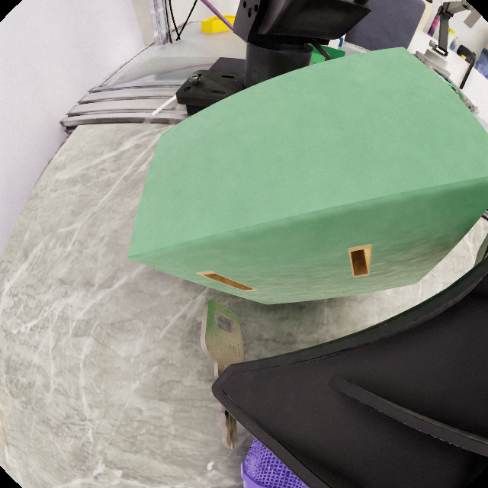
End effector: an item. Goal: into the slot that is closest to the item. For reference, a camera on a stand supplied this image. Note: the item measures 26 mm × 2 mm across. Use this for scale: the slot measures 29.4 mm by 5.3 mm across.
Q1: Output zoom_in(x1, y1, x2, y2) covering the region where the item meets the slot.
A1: zoom_in(100, 188, 400, 488)
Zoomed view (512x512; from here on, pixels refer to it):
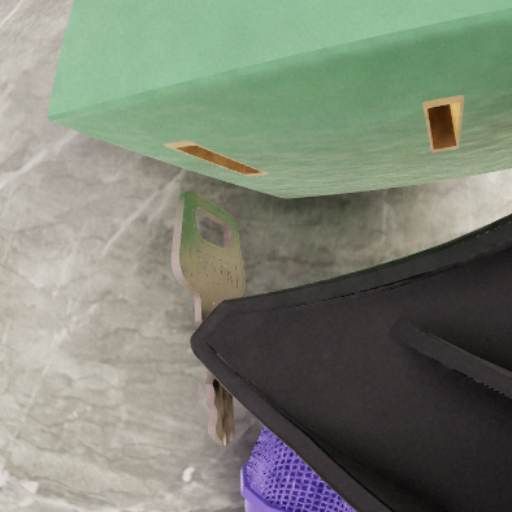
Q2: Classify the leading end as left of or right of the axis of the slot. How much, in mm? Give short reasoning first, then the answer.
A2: Leading end at (210, 203), slot at (223, 162)
Gap along the axis ≈ 9.5 mm
Pushed straight in, it lands at (211, 162)
Its miss has a component of 12.5 px left
Scale that way ≈ 4.43 px/mm
Offset = 12.5 / 4.43 = 2.8 mm
Final answer: left, 2.8 mm
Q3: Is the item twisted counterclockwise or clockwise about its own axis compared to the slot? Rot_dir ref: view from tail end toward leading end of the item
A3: clockwise
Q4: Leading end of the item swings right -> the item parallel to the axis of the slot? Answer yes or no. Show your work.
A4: Leading end at (210, 203)
50 mm back along its center line: (222, 438)
If it were straight, that would be at (207, 418)
The difference has a component of 14.4 px right
At about 5.0 px/mm, that's 14.4 / 5.0 = 2.9 mm
Its tail end leans asin(2.9 / 50) = 3° that way, so its leading end points left
Final answer: yes
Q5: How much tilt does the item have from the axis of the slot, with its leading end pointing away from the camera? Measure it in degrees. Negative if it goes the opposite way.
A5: 17
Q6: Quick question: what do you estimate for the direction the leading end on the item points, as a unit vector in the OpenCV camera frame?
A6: [-0.07, -0.77, 0.63]
